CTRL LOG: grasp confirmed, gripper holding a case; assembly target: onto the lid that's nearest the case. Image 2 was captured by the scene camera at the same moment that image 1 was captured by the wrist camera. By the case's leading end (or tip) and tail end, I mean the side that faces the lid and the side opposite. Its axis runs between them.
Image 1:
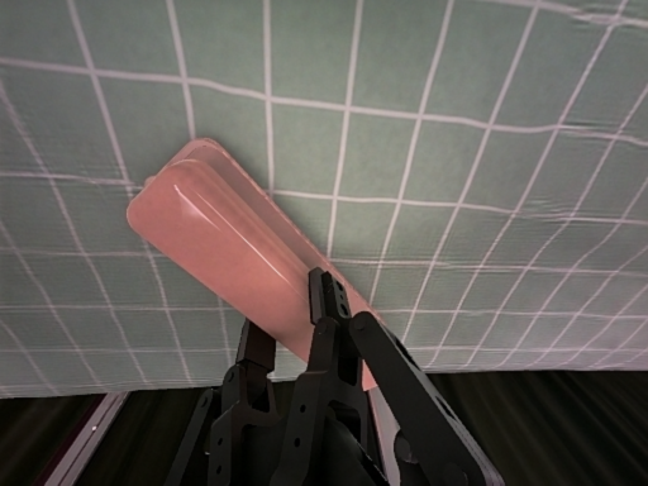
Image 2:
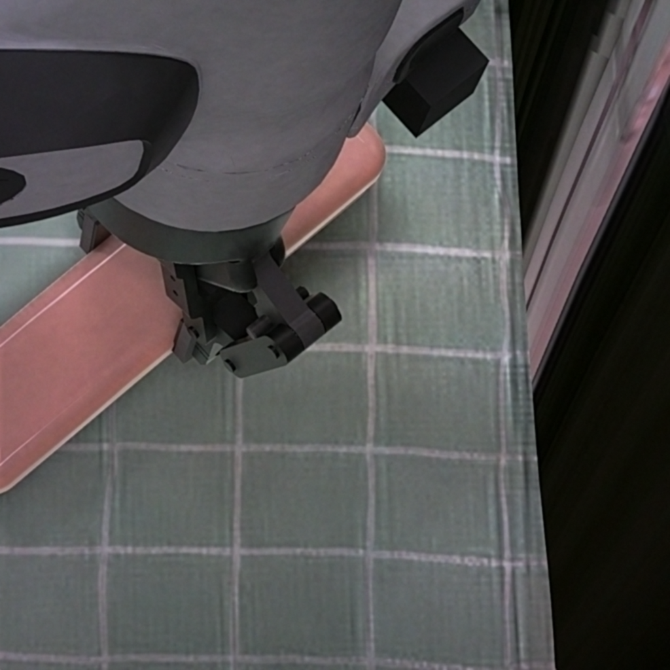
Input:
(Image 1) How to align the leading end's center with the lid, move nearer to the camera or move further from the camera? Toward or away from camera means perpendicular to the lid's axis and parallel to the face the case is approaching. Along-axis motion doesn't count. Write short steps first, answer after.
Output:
Image 1: leading end at (292, 294), lid at (294, 275)
Image 2: leading end at (154, 288), lid at (140, 298)
Let g be the gap along the axis, d the offset away from image 1's camera, and s the offset to the right in image 1
s ≈ -0.3 mm
In image 1 it looks 12.4 mm out along the axis: 0.62 g + 0.78 d = 12.4
In image 2 it looks 5.4 mm across the axis (right is positive): 0.99 d + 0.15 s = 5.4
Solving: g = 13.1 mm, d = 5.5 mm
Answer: nearer

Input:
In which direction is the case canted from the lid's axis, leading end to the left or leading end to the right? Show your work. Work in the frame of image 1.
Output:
Leading end at (292, 294)
20 mm back along its center line: (288, 318)
If it were straight, that would be at (291, 318)
The difference has a component of 2.3 px to the left
At about 1.72 px/mm, that's 2.3 / 1.72 = 1.3 mm
Its tail end leans asin(1.3 / 20) = 4° that way, so its leading end points to the right
Answer: right

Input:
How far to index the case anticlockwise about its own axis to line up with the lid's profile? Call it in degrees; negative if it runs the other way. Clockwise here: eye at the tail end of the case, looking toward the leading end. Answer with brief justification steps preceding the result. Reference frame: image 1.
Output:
Across its leading end, its midline runs from (165, 177) to (368, 365)
Matched to the lid, that would run from (165, 178) to (369, 365)
So it's rolled about 0°
Answer: 0

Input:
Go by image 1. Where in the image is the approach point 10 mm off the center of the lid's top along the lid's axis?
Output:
(293, 285)

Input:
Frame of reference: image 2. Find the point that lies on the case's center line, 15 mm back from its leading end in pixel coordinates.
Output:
(153, 278)

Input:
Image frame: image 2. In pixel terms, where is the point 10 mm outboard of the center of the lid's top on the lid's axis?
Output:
(140, 289)

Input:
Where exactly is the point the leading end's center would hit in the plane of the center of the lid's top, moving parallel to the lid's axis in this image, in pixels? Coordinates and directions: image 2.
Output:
(155, 299)

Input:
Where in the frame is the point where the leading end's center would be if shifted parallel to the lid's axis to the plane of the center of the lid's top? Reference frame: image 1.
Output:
(293, 281)
